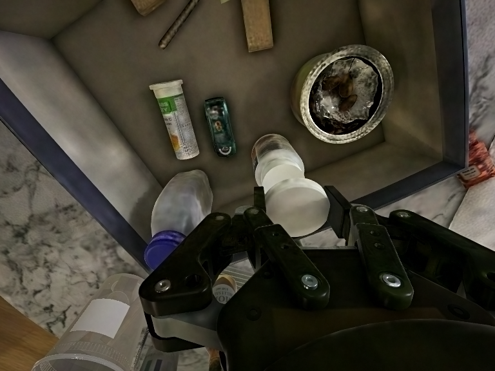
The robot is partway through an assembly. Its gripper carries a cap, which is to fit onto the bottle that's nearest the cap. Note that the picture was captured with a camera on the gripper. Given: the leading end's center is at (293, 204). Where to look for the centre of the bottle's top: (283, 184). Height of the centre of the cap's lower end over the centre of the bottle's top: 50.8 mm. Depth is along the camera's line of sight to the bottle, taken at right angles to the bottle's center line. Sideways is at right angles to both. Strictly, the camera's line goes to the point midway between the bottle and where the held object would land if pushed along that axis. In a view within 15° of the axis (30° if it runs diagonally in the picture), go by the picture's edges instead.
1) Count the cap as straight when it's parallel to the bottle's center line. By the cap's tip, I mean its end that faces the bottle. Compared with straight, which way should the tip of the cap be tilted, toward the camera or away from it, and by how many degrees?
Away from the camera, 6°
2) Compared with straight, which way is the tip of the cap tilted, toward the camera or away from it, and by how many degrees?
Toward the camera, 6°
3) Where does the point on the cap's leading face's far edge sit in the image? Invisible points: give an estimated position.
(302, 226)
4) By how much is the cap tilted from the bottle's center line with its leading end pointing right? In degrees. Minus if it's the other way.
+4
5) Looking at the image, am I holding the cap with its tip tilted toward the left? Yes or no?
No
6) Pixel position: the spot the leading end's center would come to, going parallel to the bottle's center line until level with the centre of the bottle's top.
(282, 175)
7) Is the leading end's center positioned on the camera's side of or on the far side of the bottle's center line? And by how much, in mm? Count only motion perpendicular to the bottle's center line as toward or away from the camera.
9 mm to the camera's side
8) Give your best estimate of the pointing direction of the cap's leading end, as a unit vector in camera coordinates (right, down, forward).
[0.00, -0.56, 0.83]
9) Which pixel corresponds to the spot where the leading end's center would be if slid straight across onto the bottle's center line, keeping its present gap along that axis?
(295, 214)
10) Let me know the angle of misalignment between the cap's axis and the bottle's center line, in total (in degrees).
7
